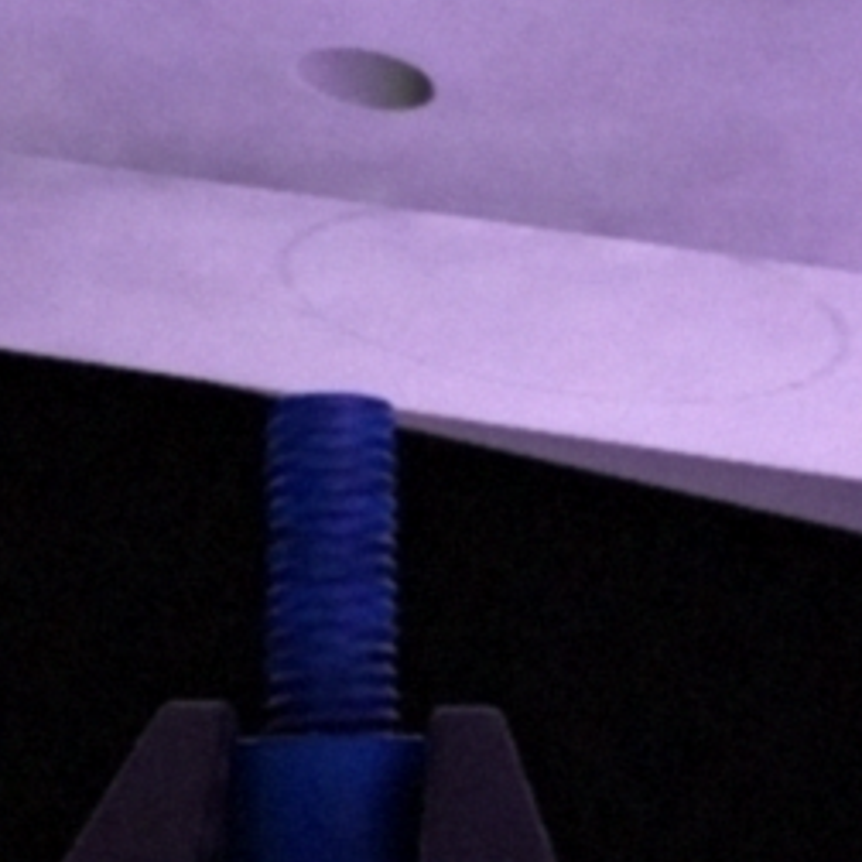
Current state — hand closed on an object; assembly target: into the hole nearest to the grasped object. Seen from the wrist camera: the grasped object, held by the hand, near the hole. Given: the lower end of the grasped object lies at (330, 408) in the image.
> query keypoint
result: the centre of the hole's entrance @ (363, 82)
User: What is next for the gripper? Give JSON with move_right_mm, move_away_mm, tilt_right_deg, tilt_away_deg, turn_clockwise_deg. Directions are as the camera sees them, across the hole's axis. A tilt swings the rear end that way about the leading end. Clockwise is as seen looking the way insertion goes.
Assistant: {"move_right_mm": -1.8, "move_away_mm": -0.2, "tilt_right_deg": -11, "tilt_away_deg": 0, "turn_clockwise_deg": 0}
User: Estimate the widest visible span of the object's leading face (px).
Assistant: 132 px
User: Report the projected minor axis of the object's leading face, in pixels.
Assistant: 32 px
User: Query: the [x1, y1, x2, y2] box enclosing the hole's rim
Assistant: [295, 49, 432, 112]
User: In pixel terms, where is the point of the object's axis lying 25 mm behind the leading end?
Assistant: (336, 825)
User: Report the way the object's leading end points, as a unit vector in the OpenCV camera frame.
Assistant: [-0.02, -0.97, 0.26]
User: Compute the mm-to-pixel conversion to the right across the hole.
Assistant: 15.5
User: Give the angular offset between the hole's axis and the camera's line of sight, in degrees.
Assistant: 66 deg
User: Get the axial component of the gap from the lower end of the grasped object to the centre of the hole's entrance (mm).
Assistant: 21.7 mm
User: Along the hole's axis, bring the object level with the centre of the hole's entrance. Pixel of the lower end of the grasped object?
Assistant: (391, 88)
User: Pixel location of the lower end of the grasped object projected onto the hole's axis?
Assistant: (301, 401)
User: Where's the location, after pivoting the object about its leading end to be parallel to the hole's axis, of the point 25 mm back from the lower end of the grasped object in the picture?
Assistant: (253, 818)
